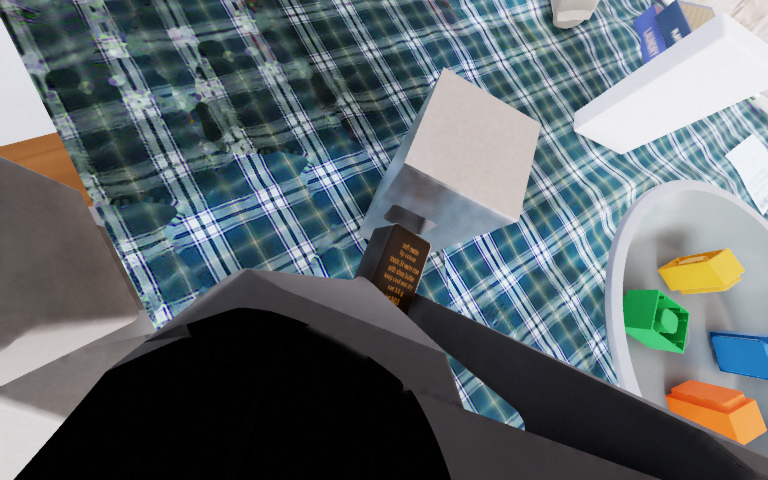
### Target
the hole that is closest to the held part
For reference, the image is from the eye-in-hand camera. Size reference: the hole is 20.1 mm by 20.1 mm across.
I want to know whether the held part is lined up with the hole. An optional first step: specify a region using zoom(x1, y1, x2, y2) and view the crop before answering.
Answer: zoom(330, 170, 500, 340)
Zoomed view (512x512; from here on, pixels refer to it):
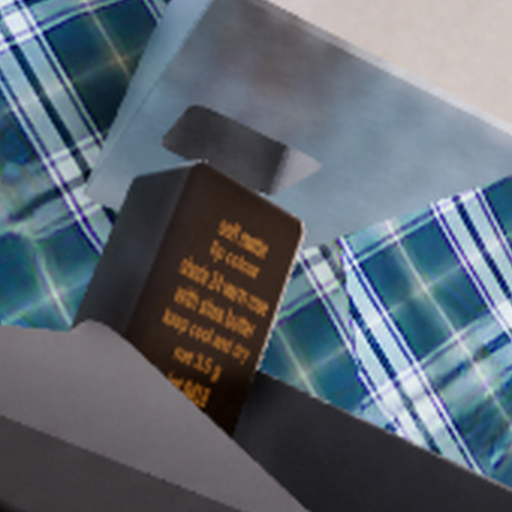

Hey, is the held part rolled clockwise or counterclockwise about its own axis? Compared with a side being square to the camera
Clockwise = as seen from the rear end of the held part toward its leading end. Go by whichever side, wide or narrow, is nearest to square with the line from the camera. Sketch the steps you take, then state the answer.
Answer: Across its leading end, its midline runs from (165, 162) to (269, 224)
Square to the camera, that would run from (155, 170) to (284, 218)
So it's rolled about 30° clockwise
=> clockwise

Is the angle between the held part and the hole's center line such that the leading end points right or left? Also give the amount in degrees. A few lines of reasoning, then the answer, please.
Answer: Leading end at (219, 194)
20 mm back along its center line: (167, 330)
If it were straight, that would be at (168, 330)
The difference has a component of 0.9 px left
At about 7.69 px/mm, that's 0.9 / 7.69 = 0.1 mm
Its rear end leans asin(0.1 / 20) = 0° that way
=> 0 degrees

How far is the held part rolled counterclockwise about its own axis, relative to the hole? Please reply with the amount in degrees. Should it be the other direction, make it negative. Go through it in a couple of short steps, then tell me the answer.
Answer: Across its leading end, its midline runs from (165, 162) to (269, 224)
Matched to the hole, that would run from (157, 165) to (279, 222)
So it's rolled about 17° clockwise
=> -17

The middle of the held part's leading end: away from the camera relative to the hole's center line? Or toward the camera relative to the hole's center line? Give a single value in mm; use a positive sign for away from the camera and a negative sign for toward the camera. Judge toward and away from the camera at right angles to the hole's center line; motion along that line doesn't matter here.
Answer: -3.7

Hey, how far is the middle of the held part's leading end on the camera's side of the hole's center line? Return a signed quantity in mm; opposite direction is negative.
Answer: 3.7

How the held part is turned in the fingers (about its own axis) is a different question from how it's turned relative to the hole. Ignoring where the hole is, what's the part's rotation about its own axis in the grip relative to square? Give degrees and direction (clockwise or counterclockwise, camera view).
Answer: 16° clockwise
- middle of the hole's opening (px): (235, 154)
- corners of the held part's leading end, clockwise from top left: (132, 169), (204, 153), (313, 221), (231, 226)
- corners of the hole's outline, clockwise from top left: (193, 101), (327, 164), (270, 197), (156, 145)
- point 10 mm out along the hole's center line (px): (212, 215)
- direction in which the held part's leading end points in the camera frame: [0.36, -0.89, 0.27]
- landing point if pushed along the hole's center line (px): (238, 144)
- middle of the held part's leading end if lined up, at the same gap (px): (217, 202)
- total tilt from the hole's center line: 1 degree
